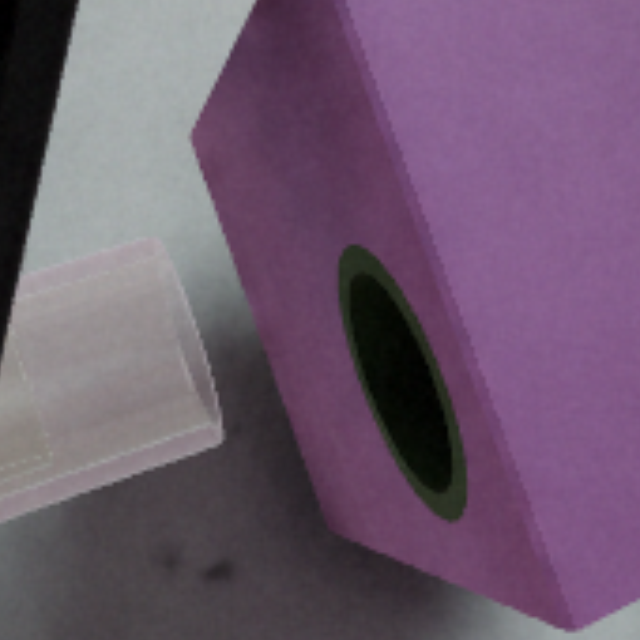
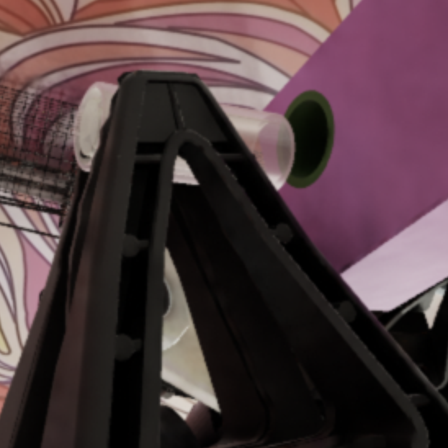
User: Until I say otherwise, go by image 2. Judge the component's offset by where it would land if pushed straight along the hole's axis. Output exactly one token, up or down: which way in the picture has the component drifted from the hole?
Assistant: down
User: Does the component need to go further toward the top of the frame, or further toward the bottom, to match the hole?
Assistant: Further toward the top
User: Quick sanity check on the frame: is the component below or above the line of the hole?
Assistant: Below
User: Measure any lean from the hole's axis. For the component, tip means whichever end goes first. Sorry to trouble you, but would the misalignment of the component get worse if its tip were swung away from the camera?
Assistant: Yes
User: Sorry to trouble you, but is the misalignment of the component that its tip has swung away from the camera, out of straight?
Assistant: Yes
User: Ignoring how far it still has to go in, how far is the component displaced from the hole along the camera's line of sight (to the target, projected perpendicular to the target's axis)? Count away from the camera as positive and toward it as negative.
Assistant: -8.0 mm
